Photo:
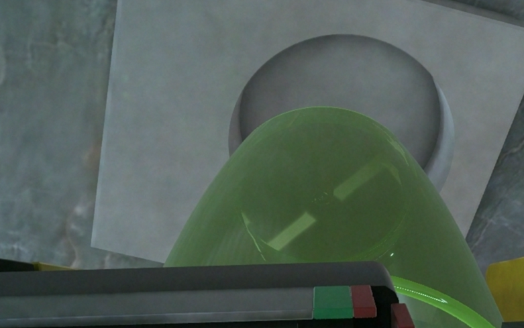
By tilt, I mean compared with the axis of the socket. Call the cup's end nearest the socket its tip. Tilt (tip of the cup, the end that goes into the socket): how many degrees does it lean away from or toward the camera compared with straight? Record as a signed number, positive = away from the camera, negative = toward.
-8°

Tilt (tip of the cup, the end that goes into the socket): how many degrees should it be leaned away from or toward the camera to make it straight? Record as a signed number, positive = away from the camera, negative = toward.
8°

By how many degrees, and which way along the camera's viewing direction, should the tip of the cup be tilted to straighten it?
8° away from the camera

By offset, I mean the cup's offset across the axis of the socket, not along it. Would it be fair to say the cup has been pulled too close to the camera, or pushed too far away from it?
pushed

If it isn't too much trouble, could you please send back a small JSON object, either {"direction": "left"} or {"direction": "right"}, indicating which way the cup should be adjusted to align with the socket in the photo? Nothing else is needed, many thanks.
{"direction": "right"}
